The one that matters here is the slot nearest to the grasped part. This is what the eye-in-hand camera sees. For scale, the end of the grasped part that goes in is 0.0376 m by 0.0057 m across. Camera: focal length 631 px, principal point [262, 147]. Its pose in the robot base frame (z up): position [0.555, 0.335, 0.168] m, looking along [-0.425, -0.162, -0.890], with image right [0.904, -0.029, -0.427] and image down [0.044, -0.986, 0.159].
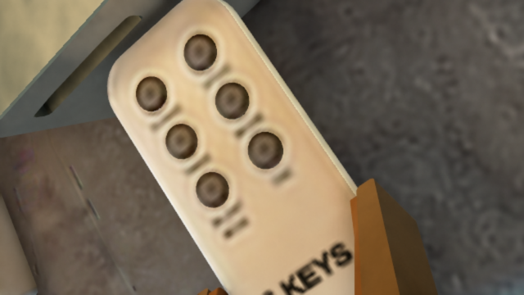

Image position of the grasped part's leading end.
[151, 30]

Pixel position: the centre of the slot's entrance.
[85, 69]

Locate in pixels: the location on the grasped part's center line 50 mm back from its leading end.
[271, 211]

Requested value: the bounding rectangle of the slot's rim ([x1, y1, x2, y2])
[34, 15, 141, 117]

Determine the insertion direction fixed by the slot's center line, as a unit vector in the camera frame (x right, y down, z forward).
[-0.57, -0.81, 0.13]

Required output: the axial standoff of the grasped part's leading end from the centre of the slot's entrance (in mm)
2.6 mm

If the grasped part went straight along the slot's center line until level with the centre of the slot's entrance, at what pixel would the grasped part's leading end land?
[145, 21]

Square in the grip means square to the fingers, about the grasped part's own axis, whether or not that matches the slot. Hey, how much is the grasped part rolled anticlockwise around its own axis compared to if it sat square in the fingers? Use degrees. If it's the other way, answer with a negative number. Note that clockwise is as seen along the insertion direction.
-6

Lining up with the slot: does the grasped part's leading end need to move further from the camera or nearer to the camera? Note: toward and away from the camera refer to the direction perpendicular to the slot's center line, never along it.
Further

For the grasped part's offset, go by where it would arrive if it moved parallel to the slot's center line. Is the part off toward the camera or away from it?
toward

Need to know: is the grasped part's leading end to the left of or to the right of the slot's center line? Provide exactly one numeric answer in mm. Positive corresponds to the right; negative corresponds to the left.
17.8

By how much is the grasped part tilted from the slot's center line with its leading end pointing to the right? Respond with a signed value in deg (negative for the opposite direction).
1

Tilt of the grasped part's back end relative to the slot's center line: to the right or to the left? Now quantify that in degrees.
Left, 1°

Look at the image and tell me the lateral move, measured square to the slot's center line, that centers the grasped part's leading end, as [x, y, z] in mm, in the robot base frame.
[-13.9, -10.5, 5.8]

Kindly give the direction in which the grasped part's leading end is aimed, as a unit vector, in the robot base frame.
[-0.60, 0.80, -0.04]

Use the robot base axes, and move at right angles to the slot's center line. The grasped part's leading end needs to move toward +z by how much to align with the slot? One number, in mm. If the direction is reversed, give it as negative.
5.8

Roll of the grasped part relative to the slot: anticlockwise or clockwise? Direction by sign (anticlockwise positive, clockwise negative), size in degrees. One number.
-7

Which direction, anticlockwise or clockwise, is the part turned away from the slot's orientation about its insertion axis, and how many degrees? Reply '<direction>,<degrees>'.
clockwise,7

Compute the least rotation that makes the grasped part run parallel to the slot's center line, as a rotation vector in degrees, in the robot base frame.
[2, 1, 0]

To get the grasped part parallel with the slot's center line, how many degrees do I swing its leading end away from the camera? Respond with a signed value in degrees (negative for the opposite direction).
-2

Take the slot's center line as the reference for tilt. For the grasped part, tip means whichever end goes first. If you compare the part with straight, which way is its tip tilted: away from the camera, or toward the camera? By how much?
Away from the camera, 2 degrees
